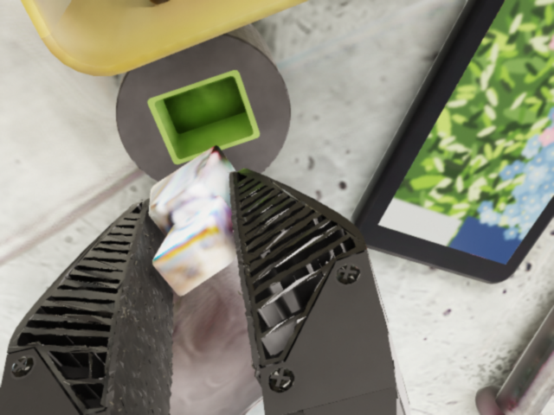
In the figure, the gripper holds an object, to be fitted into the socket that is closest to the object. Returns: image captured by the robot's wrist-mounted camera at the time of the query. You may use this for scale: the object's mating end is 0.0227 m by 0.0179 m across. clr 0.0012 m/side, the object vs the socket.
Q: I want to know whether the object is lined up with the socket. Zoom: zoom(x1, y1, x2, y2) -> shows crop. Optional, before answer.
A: zoom(50, 60, 320, 330)
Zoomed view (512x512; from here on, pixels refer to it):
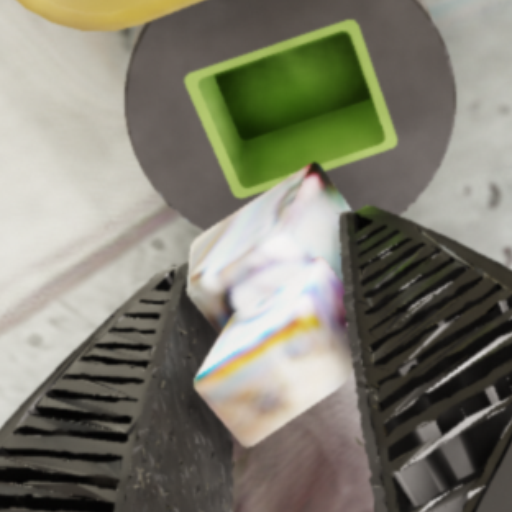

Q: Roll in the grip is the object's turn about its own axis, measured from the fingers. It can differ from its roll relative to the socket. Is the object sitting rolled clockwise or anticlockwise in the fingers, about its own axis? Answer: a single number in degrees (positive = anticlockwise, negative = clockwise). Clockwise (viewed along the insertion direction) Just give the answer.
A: 14

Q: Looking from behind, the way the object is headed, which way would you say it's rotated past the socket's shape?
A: Counterclockwise.

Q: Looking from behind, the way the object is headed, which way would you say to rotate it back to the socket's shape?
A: Clockwise.

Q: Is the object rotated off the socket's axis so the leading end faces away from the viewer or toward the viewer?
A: Away

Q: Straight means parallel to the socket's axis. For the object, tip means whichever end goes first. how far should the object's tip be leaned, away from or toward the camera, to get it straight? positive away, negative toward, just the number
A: -7°

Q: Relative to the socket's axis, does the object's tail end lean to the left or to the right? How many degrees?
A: Right, 1 deg

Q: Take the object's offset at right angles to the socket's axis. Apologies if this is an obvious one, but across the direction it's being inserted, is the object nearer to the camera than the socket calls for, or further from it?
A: further

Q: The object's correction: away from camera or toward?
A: Toward the camera.
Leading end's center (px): [287, 245]
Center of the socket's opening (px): [293, 111]
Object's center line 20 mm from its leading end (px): [295, 298]
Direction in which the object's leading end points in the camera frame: [-0.16, -0.38, 0.91]
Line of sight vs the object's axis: 21 deg
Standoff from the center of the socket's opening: 22.0 mm
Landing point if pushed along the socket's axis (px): [281, 182]
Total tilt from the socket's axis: 7 deg
